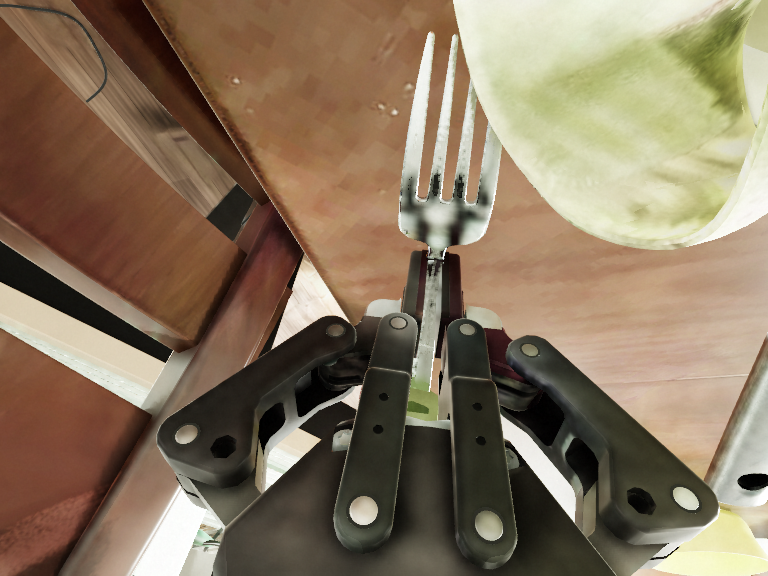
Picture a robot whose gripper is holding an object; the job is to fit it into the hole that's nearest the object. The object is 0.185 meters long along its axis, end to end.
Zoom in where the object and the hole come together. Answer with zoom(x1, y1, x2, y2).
zoom(340, 280, 490, 430)
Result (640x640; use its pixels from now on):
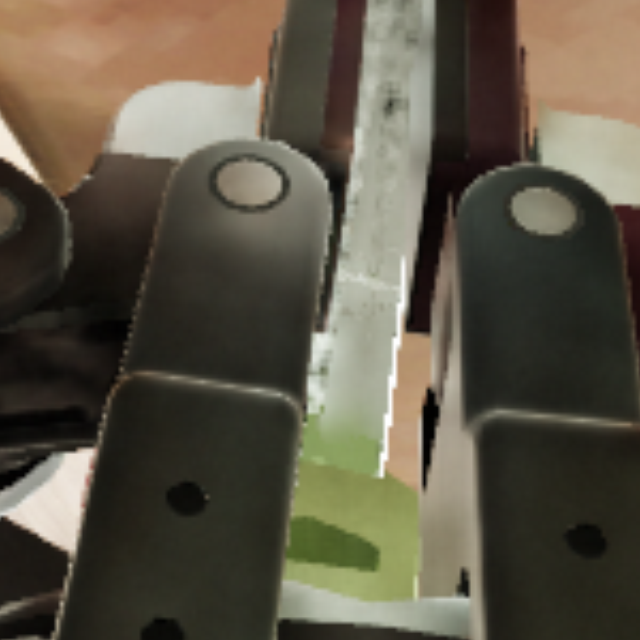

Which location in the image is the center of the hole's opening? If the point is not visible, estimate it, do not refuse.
(304, 539)

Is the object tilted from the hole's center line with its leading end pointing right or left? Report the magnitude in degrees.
left, 1°

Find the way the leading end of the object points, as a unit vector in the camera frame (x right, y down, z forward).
[-0.01, 0.60, 0.80]

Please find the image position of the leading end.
(315, 461)

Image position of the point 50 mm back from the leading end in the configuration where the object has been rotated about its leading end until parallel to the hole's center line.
(343, 245)

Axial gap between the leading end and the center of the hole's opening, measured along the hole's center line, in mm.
22.5 mm

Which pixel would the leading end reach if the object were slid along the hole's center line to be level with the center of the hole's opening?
(305, 538)

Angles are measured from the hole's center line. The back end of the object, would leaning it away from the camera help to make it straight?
Yes

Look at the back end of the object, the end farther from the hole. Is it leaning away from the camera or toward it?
Toward it

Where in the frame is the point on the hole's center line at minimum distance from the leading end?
(314, 461)

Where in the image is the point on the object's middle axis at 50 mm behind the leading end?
(344, 273)

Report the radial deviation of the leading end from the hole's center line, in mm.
0.1 mm
